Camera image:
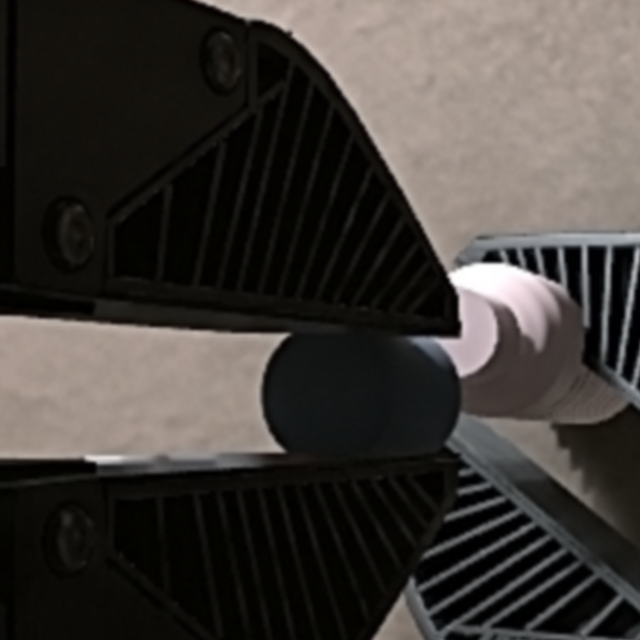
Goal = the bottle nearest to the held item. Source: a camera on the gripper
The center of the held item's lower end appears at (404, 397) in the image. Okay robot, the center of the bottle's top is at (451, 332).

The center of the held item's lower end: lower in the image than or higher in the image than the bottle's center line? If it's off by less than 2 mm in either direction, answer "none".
Lower
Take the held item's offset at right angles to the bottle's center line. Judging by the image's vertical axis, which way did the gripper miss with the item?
Down
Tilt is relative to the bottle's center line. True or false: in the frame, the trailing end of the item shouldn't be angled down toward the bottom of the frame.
True
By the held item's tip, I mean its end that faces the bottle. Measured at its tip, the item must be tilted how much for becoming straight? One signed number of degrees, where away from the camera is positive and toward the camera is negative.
+15°
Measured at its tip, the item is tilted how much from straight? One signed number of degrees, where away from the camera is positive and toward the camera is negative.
-15°
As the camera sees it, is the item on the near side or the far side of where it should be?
the near side
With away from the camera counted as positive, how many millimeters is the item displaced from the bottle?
-4.4 mm
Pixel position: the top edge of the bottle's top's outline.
(458, 286)
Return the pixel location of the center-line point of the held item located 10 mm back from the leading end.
(349, 395)
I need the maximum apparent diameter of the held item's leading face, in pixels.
137
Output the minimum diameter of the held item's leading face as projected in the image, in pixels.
121
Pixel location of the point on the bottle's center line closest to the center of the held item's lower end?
(376, 316)
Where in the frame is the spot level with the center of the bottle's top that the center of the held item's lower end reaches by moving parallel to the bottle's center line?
(476, 403)
